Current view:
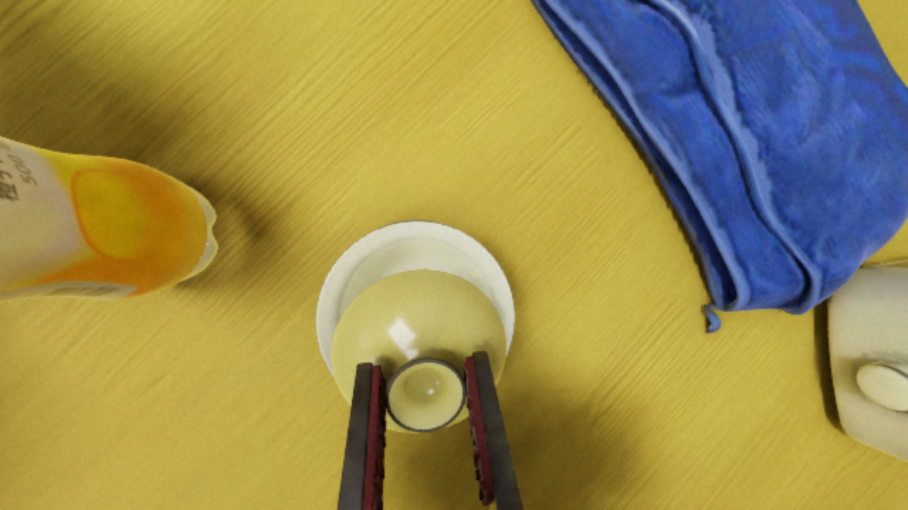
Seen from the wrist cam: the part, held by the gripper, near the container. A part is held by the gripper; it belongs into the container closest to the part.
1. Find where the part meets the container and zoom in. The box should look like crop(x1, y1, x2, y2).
crop(160, 70, 600, 510)
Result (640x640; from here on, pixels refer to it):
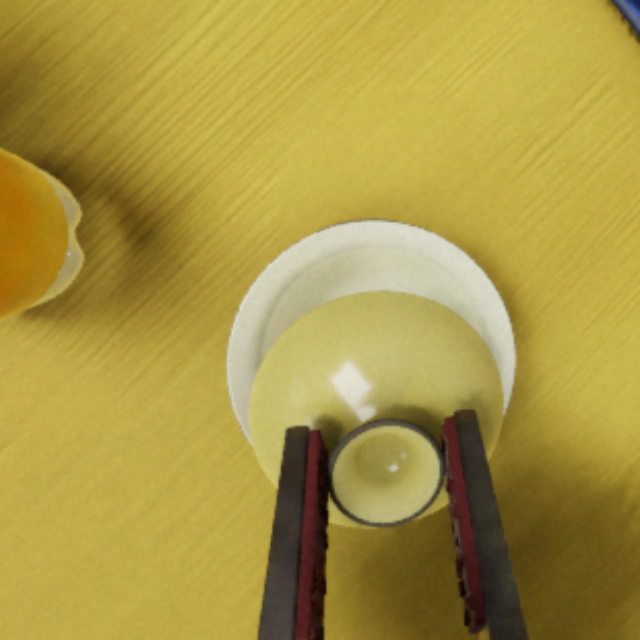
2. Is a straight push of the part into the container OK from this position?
Not yet. Swing the part's back end 9.0 deg up in the image, pivoting on its leading end. Shift the part 13.1 mm up in the image. Then guide it straight in.
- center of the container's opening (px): [376, 363]
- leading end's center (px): [380, 412]
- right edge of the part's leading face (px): [502, 406]
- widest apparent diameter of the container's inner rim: 280 px
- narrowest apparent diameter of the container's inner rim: 271 px
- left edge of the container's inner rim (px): [231, 366]
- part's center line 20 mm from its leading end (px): [384, 449]
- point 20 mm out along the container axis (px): [376, 379]
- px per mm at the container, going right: 3.2
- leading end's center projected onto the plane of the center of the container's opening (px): [380, 404]
